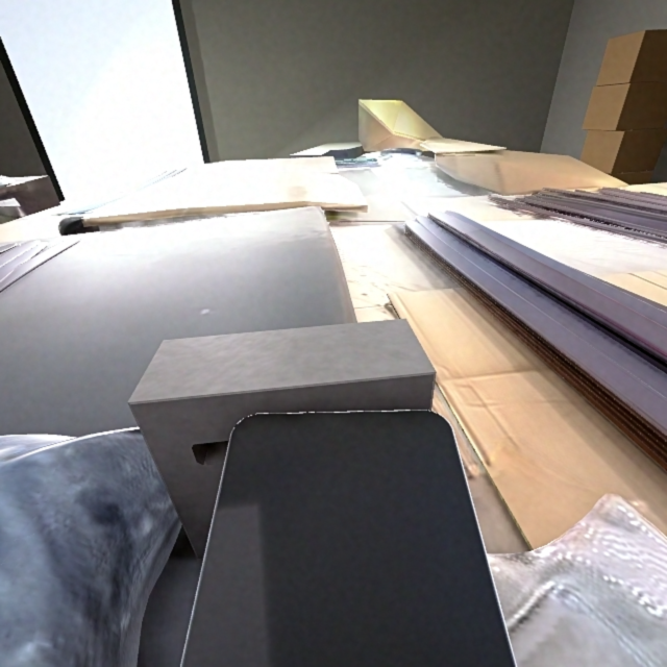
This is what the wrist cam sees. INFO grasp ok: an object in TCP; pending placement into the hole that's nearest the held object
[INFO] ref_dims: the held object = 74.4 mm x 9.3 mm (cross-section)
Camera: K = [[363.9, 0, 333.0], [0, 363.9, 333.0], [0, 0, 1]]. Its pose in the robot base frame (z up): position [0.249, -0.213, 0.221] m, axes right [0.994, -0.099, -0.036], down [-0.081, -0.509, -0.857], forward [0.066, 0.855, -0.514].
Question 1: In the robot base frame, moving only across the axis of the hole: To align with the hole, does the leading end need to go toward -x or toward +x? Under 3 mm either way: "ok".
-x

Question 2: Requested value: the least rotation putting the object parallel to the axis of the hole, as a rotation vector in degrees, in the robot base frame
[-14, 0, 6]

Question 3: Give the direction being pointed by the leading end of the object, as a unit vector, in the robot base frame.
[0.10, 0.97, 0.24]

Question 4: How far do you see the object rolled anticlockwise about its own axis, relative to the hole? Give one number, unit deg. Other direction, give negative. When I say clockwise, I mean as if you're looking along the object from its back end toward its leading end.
0

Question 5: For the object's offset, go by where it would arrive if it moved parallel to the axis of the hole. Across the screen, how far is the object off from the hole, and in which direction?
17.3 mm to the right

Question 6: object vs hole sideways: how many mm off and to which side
17.3 mm, right

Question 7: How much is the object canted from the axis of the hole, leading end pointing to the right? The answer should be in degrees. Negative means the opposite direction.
6

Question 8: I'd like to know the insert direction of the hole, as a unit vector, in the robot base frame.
[0.00, 1.00, 0.00]

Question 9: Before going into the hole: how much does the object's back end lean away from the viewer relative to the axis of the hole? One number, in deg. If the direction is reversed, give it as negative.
14

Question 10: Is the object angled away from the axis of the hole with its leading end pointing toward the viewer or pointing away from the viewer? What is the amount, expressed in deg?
14° toward

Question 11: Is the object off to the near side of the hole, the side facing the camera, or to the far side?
near

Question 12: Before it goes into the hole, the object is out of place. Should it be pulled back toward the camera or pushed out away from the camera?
Pushed out
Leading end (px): [341, 416]
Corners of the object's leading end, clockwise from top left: [245, 411], [437, 407], [433, 421], [250, 425]
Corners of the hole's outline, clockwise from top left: [190, 444], [395, 422], [394, 444], [198, 466]
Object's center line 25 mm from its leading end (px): [342, 487]
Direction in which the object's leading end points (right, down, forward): [-0.01, -0.70, 0.71]
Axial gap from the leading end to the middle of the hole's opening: 0.0040 m
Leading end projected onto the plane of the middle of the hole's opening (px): [339, 408]
